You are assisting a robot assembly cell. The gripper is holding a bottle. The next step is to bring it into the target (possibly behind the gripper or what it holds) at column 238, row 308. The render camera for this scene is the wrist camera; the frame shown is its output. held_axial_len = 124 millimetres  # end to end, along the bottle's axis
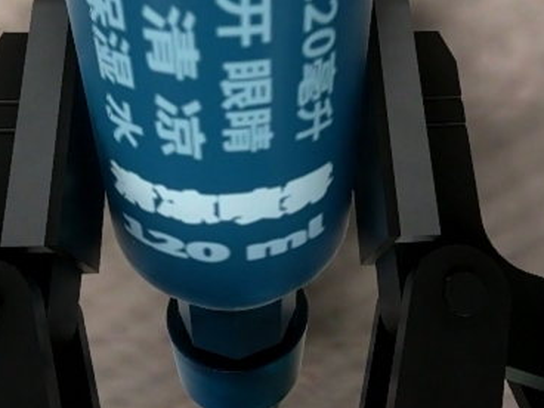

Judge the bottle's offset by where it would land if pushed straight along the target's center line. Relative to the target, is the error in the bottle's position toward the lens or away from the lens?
Toward the lens

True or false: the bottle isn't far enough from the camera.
True
